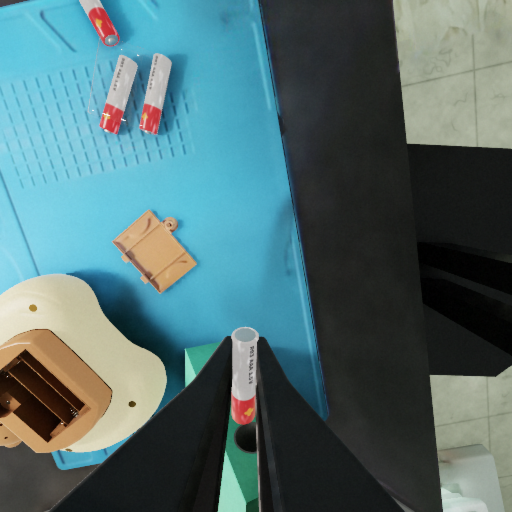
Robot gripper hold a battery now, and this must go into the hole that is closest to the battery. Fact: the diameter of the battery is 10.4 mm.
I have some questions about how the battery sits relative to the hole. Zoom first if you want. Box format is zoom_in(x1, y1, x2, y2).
zoom_in(150, 310, 340, 500)
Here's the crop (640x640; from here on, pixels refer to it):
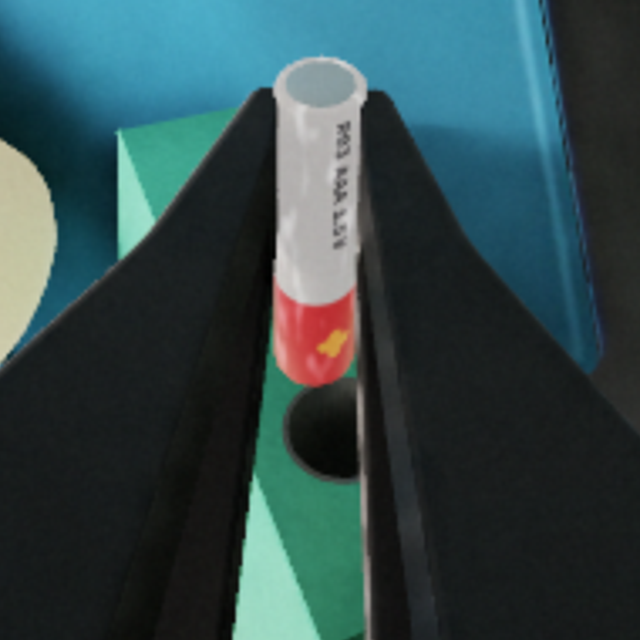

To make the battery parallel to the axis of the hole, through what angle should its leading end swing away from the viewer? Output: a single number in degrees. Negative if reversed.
-11

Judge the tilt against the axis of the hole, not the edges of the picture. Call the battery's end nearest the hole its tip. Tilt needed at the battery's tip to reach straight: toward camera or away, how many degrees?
Toward, 11°

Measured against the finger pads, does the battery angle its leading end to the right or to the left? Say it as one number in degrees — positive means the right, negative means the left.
0

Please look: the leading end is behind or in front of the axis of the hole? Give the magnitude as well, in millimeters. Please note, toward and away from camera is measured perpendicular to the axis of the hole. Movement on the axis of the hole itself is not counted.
0.3 mm behind
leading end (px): [314, 355]
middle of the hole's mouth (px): [343, 426]
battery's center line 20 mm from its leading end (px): [317, 241]
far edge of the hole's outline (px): [344, 381]
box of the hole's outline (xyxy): [288, 381, 398, 478]
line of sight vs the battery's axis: 37°
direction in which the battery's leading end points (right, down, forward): [-0.03, 0.93, 0.38]
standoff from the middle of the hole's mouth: 10.6 mm
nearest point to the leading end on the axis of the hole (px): [346, 358]
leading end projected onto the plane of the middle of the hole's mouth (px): [312, 423]
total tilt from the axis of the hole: 11°
